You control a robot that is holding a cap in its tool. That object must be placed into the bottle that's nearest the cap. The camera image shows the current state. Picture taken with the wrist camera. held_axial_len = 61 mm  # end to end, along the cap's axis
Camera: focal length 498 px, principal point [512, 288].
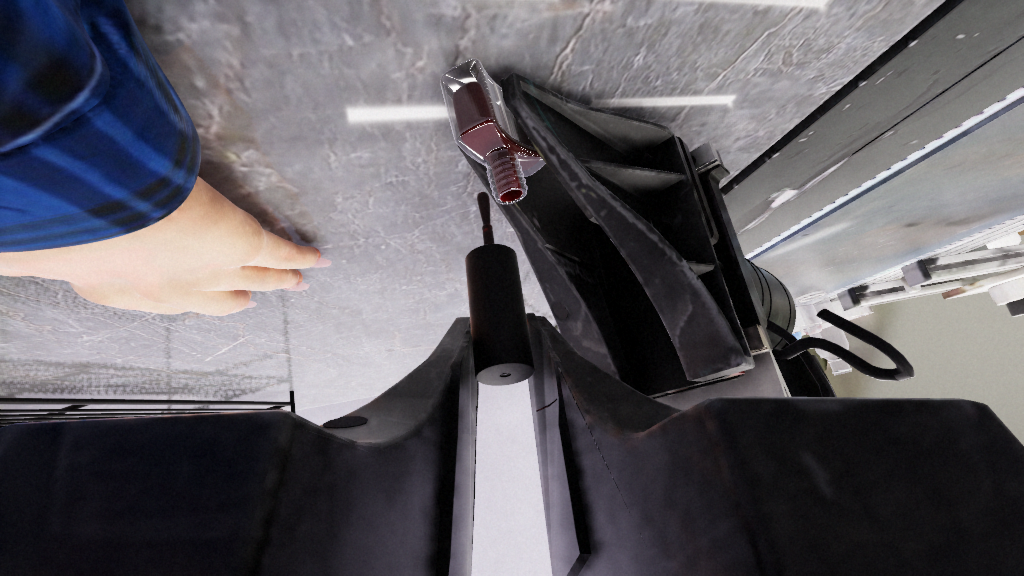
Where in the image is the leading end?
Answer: [482, 194]

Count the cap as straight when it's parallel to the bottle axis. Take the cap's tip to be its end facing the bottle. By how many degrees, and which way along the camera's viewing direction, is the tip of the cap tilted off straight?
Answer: 14° away from the camera

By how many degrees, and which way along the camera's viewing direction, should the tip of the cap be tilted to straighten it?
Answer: 14° toward the camera

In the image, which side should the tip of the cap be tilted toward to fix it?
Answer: Left

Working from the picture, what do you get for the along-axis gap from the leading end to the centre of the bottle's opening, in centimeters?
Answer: 0.13

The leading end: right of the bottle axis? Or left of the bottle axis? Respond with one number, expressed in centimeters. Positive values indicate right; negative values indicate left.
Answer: -0.89

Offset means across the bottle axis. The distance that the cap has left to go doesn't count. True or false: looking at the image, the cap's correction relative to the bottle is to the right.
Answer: True

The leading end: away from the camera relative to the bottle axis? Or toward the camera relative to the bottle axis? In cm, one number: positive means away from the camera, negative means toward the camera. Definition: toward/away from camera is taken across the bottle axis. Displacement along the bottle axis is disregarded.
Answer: -0.78

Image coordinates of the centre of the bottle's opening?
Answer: [511, 195]

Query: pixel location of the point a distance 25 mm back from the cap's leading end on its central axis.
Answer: [490, 259]

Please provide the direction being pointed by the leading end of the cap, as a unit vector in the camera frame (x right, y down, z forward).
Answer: [-0.12, -0.85, 0.52]

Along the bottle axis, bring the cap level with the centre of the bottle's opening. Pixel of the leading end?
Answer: [481, 191]

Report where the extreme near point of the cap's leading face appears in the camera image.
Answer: [481, 190]

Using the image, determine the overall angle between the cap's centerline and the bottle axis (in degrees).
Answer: 15
